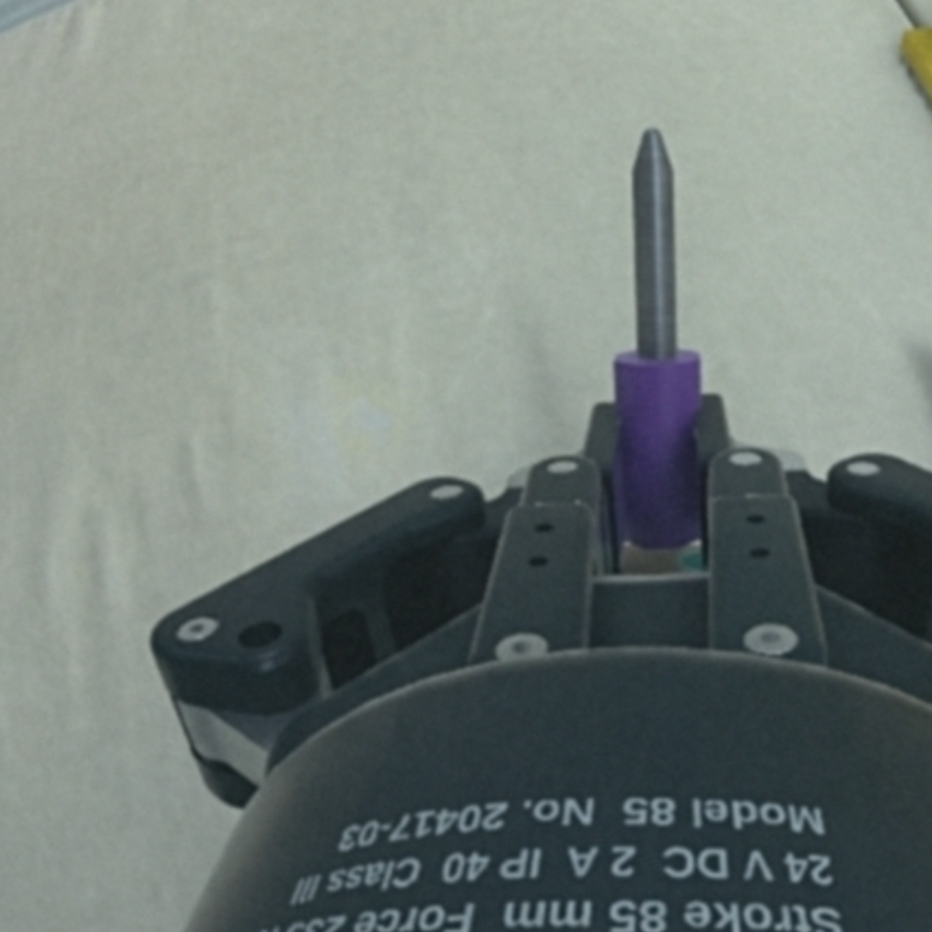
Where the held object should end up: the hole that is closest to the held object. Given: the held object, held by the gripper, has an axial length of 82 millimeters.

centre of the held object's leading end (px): (662, 533)
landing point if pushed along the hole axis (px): (662, 560)

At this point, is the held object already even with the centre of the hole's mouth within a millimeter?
no

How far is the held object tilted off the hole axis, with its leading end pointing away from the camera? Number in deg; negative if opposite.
9.5

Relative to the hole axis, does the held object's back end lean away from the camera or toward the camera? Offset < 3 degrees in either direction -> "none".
toward

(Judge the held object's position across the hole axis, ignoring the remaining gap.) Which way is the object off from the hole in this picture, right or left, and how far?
Left, 13 mm
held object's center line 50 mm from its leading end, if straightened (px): (662, 292)
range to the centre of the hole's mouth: 18.8 cm

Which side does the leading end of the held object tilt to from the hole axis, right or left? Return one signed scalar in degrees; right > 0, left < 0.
1.1
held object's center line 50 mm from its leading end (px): (655, 294)
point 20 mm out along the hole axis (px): (726, 467)
